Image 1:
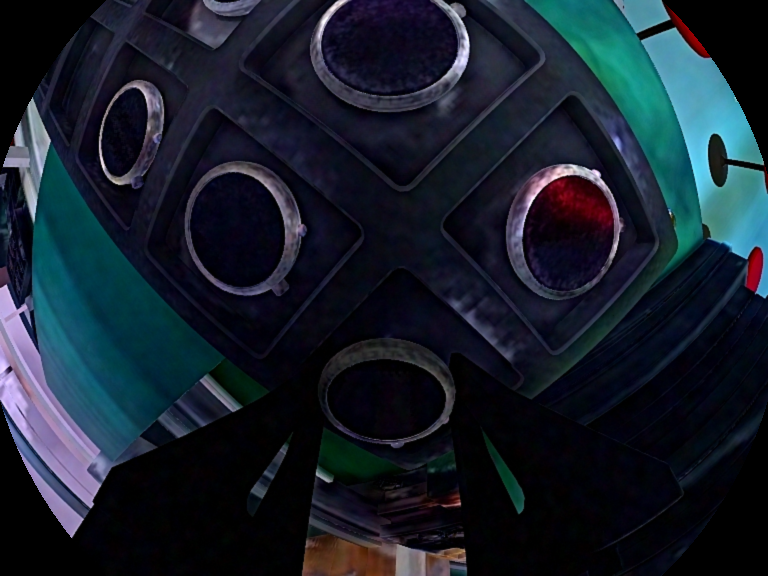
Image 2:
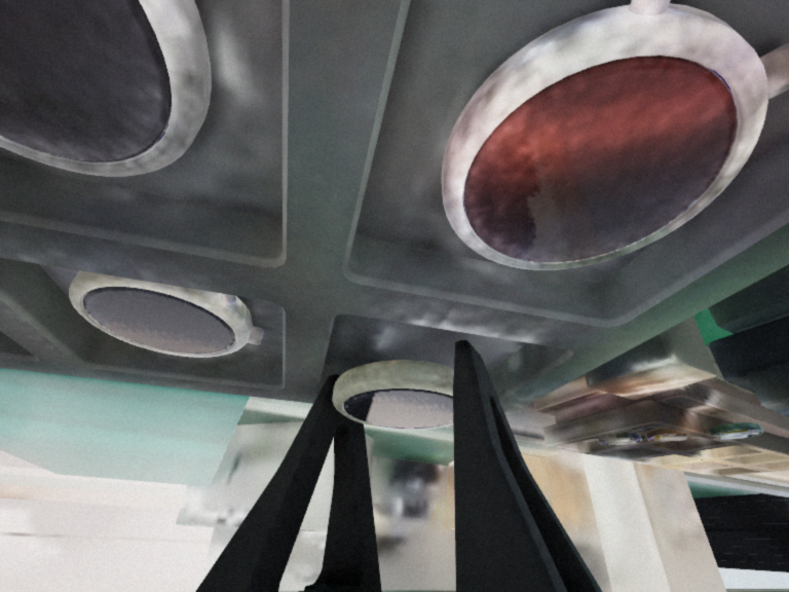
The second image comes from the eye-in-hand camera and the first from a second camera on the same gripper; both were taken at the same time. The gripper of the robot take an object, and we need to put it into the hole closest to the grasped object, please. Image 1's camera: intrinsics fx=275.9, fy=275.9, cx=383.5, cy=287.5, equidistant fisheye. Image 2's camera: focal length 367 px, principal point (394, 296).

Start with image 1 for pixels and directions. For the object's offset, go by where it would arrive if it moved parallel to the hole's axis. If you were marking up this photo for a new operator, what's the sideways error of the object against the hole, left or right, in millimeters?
Left, 7.1 mm
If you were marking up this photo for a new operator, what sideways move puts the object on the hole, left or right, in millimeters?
Right, 7.1 mm
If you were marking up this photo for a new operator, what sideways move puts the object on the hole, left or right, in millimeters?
Right, 7.1 mm
